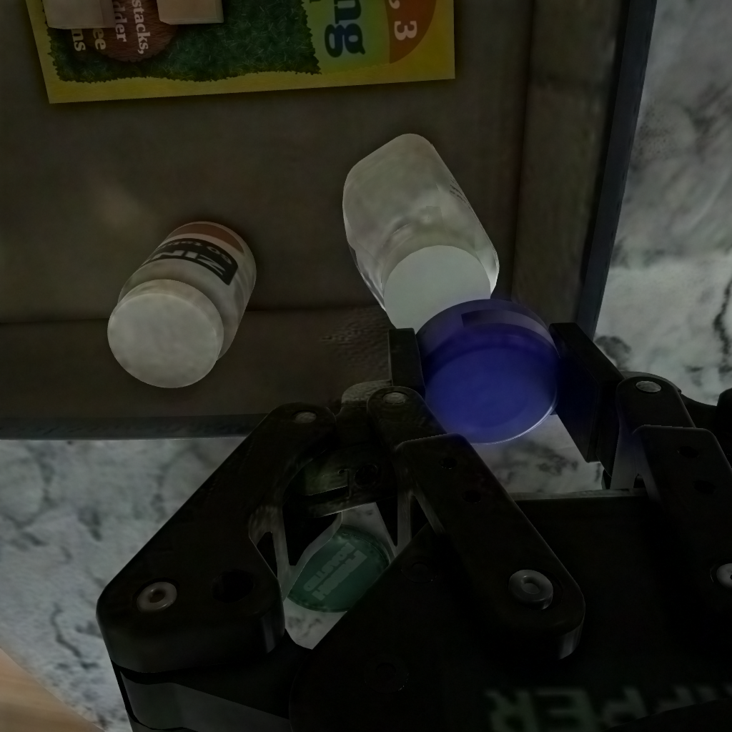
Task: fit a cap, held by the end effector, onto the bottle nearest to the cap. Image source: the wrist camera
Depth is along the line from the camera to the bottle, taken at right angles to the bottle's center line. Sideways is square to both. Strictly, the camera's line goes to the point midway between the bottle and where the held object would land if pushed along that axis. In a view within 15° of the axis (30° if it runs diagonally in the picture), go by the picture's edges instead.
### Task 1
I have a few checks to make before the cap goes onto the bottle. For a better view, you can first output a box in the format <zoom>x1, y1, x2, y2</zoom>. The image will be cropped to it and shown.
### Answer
<zoom>320, 170, 600, 450</zoom>
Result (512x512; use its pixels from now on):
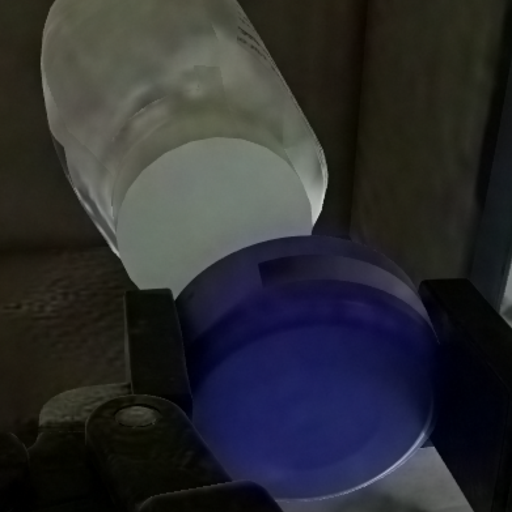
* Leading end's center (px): (289, 339)
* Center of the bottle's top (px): (214, 231)
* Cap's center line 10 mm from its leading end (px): (300, 382)
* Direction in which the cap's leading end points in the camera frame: [-0.01, -0.64, 0.77]
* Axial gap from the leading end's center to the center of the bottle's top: 41 mm
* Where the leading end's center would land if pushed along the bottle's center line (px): (248, 236)

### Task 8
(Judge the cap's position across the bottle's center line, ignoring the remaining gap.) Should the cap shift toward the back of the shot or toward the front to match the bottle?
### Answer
Toward the front

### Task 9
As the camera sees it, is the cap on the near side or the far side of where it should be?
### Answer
the far side

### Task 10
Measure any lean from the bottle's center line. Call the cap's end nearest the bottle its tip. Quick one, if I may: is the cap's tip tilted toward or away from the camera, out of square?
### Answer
Toward

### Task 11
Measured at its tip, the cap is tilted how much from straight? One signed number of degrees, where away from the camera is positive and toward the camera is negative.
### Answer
-10°

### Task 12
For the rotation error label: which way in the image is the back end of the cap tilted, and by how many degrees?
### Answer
Left, 5°

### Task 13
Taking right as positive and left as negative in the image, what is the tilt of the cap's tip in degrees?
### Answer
5°
